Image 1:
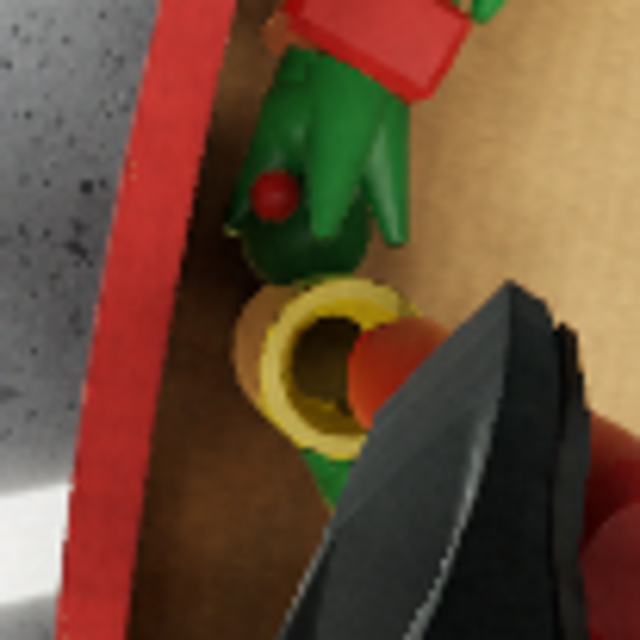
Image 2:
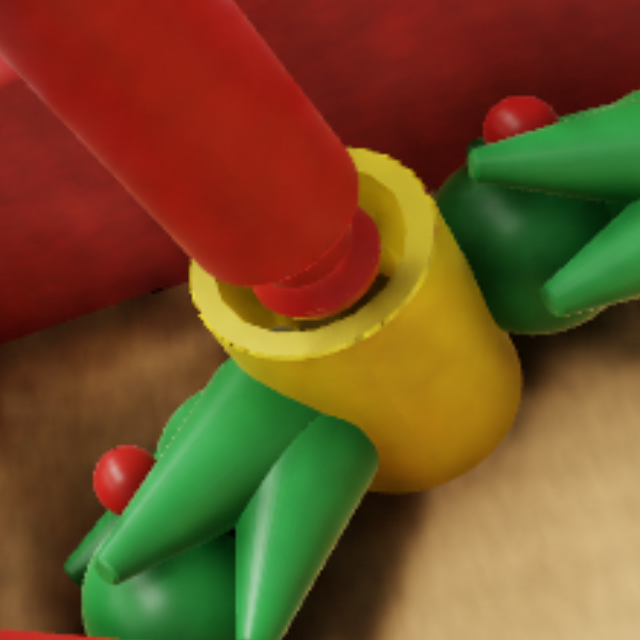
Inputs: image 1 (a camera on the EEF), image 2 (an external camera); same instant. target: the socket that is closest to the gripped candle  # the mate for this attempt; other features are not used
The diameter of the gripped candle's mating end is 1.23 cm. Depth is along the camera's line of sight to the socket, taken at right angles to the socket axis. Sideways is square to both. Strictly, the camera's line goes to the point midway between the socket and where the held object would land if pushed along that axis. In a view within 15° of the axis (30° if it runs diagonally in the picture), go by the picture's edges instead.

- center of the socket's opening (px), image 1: (349, 368)
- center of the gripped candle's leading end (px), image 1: (391, 365)
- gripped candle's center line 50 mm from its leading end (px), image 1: (518, 467)
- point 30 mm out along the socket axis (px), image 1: (411, 400)
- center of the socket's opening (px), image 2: (306, 247)
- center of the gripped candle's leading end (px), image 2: (322, 267)
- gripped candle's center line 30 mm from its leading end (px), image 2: (154, 70)
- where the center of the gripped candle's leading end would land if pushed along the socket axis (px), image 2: (331, 281)
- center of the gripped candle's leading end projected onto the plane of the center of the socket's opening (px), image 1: (386, 363)
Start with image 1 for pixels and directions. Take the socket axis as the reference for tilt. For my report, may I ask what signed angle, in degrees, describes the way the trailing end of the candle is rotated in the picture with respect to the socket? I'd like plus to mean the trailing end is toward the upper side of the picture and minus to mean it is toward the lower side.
-4.4°
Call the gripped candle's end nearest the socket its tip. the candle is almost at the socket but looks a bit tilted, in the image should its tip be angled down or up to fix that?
its tip should be angled down.
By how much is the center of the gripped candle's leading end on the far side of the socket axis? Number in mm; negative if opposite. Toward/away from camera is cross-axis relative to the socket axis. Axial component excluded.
4
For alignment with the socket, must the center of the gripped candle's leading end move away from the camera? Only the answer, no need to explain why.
no
